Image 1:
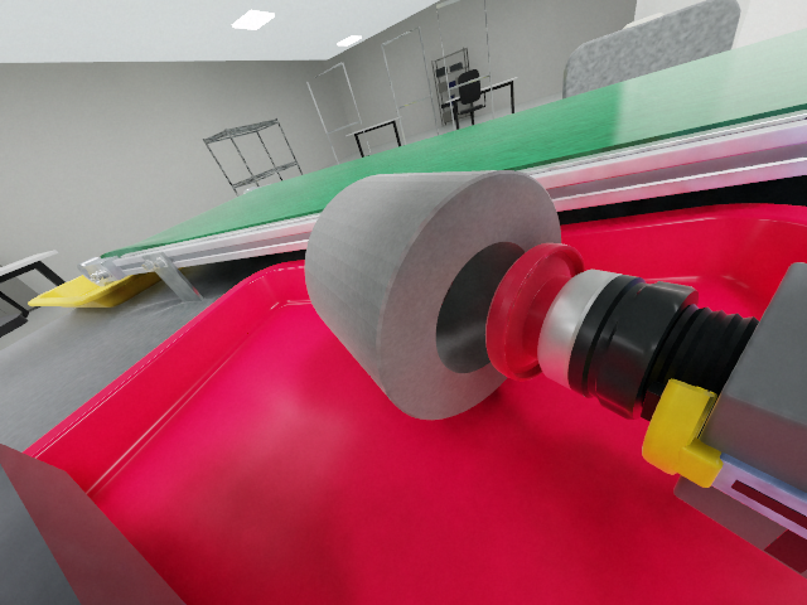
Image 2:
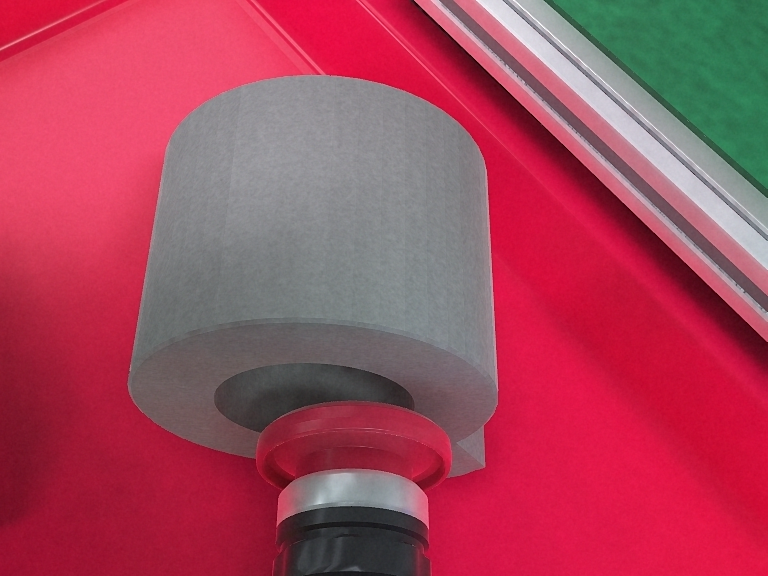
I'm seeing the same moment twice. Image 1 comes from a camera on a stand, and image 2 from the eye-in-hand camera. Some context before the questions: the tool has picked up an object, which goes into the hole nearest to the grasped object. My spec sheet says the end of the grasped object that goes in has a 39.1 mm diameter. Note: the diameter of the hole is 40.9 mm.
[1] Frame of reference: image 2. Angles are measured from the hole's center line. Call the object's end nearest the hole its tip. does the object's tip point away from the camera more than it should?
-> yes
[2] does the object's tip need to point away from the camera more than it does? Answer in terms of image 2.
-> no
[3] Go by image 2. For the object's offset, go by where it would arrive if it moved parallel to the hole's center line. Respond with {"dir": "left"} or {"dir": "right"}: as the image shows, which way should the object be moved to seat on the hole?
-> {"dir": "left"}
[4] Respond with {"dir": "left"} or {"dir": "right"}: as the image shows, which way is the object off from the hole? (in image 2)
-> {"dir": "right"}
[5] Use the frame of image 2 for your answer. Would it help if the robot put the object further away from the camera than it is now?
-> No
